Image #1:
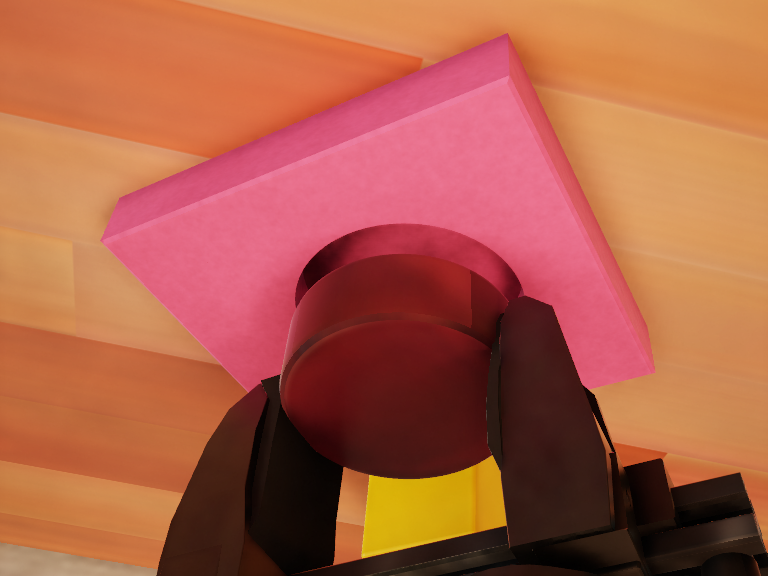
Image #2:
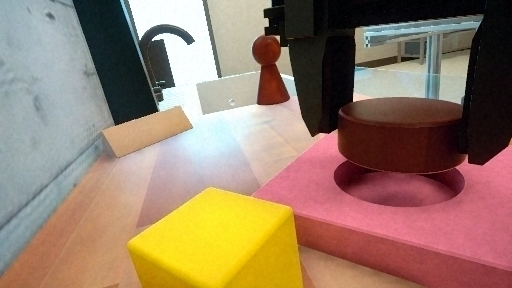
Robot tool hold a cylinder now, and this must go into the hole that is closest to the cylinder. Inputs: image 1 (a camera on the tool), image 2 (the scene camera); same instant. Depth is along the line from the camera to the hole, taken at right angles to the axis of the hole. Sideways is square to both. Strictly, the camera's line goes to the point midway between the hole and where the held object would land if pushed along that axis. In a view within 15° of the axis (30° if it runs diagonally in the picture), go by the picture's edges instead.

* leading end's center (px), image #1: (405, 338)
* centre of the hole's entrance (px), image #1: (409, 310)
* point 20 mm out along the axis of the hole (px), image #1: (403, 393)
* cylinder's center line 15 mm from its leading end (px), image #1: (402, 400)
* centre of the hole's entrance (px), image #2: (393, 174)
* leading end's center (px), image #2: (396, 151)
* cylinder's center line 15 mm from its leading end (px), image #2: (399, 112)
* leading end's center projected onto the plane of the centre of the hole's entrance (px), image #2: (396, 172)
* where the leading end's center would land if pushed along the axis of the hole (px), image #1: (408, 304)
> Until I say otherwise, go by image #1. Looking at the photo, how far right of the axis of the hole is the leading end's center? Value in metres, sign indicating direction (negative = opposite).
-0.0003
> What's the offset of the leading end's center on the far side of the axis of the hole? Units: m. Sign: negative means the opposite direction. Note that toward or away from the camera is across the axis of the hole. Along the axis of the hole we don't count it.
-0.0018
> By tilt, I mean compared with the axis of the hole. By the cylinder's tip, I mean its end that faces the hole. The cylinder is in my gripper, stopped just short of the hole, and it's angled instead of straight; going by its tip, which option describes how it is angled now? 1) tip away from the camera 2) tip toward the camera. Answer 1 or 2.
1
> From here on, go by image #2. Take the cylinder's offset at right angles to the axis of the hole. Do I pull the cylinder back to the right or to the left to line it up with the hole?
left
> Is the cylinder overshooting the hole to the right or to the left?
right
